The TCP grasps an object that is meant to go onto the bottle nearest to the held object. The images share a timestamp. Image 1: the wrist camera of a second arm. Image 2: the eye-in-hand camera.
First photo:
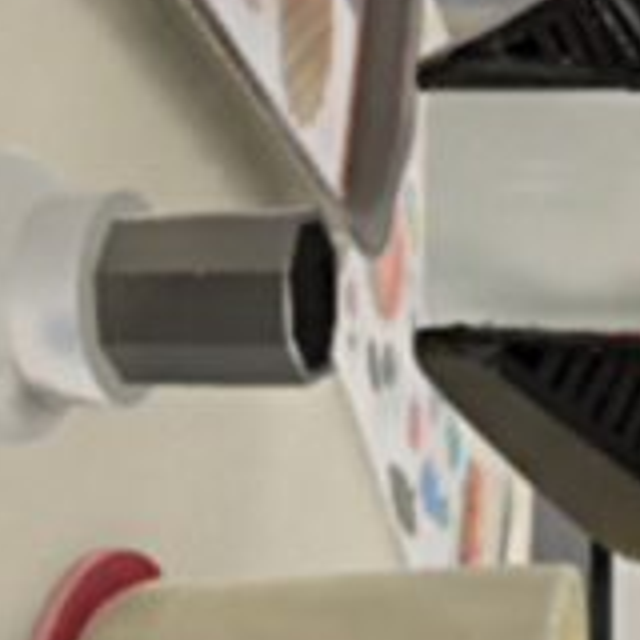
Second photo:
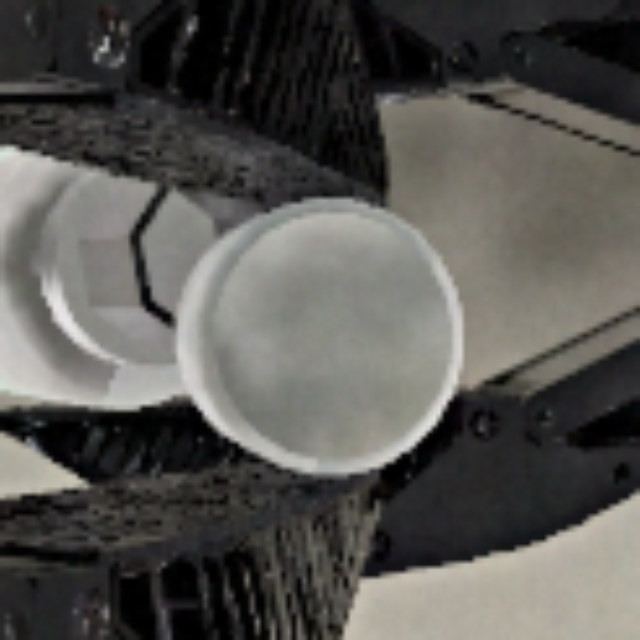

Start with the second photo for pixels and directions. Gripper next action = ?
Swing the object's tail end 13 degrees farther from the camera, pivoting on its leading end. Move the object 9.3 mm up in the image and 4.0 mm closer to the camera. Then slide it straight on.
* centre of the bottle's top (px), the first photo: [314, 296]
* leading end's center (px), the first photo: [427, 210]
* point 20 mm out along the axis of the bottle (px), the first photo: [480, 293]
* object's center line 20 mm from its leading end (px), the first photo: [603, 210]
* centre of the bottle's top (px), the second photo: [215, 254]
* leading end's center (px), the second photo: [294, 335]
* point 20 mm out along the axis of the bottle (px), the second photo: [275, 249]
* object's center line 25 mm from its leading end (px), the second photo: [332, 336]
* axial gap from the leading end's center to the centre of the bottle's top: 14.8 mm
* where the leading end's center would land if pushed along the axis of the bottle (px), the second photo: [249, 333]
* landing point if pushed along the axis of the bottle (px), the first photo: [303, 214]
